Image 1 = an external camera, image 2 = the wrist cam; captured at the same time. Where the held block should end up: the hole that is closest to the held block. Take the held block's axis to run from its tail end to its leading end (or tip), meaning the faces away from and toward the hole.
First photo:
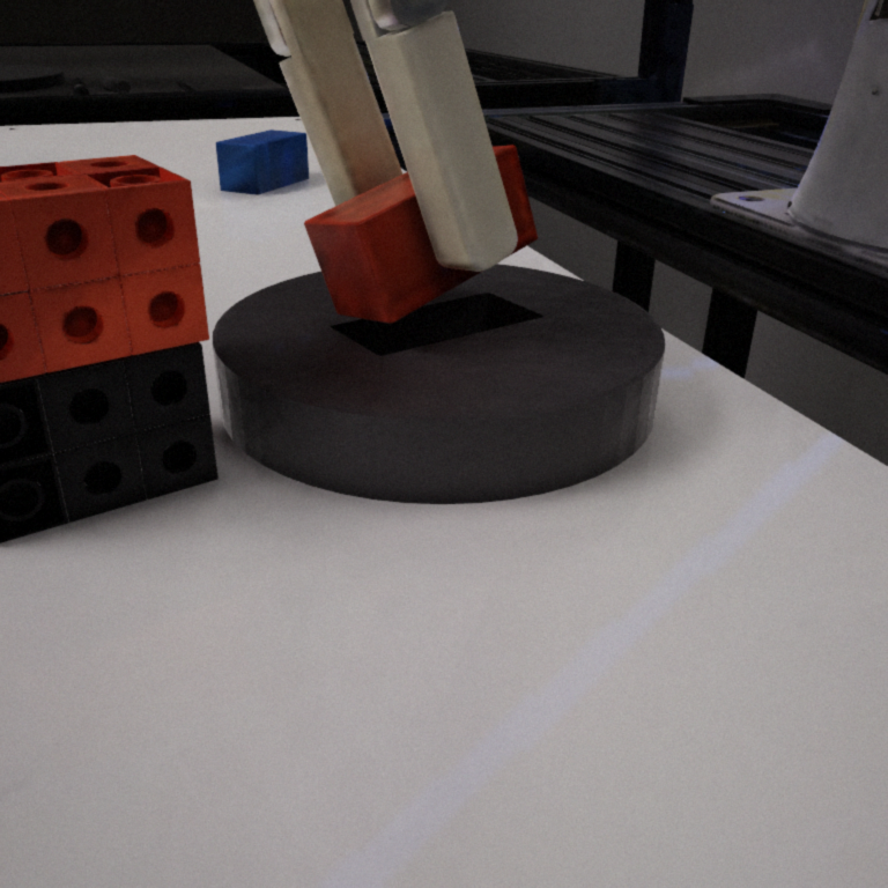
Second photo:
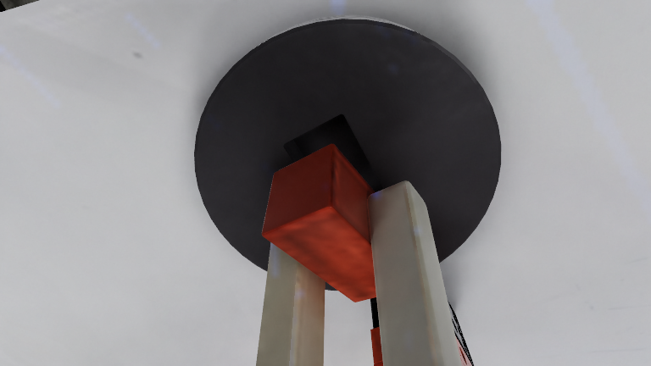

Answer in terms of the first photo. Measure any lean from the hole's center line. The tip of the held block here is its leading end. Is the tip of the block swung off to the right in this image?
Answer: Yes.
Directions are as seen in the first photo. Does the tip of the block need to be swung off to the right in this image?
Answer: No.
